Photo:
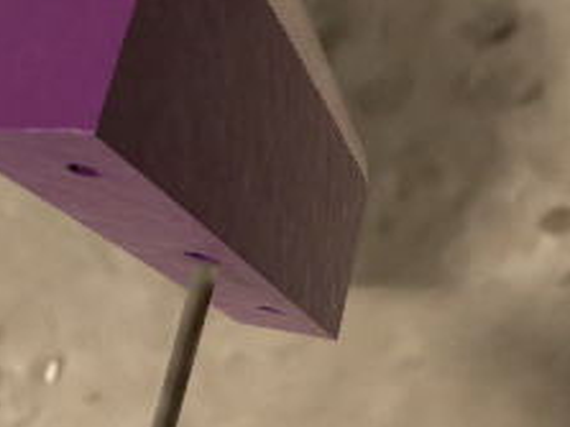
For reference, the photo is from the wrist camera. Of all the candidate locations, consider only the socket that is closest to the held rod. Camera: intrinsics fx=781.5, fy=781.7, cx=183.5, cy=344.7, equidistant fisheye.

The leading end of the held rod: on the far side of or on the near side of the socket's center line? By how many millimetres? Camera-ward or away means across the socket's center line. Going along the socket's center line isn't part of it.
Unclear from this view: somewhere between 2.0 mm to the near side and 8.0 mm to the far side. A closer look or another angle would help.
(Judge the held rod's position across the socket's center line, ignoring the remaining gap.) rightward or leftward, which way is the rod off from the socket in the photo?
rightward
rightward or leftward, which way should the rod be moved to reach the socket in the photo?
leftward
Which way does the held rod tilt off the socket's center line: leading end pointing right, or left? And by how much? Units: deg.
1° right
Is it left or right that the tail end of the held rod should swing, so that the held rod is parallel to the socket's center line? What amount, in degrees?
1° right
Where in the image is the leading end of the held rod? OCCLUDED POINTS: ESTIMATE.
[207, 266]
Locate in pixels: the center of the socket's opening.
[199, 256]
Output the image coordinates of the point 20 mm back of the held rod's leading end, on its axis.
[180, 365]
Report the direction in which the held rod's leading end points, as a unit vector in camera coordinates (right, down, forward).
[0.26, -0.96, -0.05]
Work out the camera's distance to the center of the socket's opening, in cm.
15.0 cm
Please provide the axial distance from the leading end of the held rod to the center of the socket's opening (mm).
1.0
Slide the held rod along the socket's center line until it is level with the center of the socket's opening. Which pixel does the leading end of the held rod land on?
[208, 261]
